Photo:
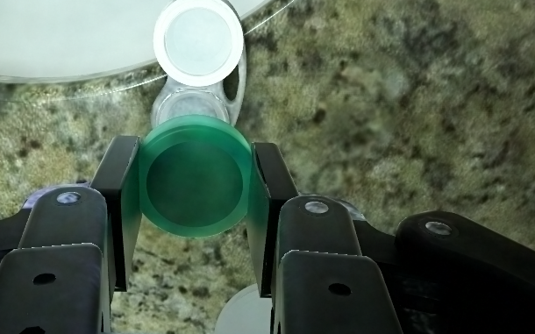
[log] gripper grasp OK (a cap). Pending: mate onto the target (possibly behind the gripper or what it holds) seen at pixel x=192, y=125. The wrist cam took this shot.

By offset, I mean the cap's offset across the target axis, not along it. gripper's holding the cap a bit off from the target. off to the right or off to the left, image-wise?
to the right
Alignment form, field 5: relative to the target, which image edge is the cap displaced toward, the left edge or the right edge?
Right edge
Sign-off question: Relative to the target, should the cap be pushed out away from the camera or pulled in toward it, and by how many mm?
Out away from the camera, 6.0 mm
